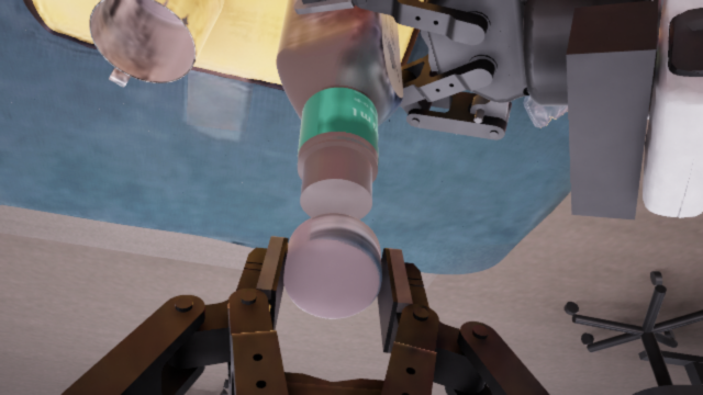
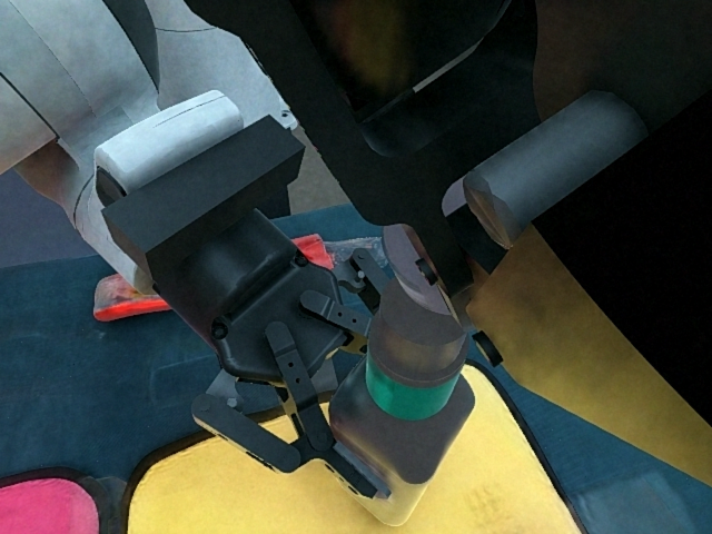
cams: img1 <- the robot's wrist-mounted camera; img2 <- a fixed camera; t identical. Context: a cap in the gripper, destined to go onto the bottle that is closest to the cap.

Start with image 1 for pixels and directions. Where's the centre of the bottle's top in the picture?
(336, 203)

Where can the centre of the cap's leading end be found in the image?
(334, 253)

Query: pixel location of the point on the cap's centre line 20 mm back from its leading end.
(332, 281)

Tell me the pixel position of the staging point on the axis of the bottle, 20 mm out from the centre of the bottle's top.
(334, 241)

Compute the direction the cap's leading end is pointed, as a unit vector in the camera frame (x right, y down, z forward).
[0.00, -0.45, 0.89]

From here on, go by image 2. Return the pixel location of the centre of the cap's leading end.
(458, 255)

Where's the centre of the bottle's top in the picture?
(426, 304)

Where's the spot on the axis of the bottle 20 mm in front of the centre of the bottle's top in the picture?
(436, 266)

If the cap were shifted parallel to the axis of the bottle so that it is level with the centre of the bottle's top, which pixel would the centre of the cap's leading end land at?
(445, 294)

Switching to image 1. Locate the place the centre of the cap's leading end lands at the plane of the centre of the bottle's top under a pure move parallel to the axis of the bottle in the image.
(336, 214)

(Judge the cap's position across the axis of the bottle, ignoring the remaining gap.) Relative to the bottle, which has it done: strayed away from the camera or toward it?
away

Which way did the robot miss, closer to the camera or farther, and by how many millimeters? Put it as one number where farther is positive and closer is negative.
+8.2 mm

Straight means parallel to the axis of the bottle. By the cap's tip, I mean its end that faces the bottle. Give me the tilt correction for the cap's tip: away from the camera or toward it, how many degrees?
Toward the camera, 24°

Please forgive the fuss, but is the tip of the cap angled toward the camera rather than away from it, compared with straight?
No

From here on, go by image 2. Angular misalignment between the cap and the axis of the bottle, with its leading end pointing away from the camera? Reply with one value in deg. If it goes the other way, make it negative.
19
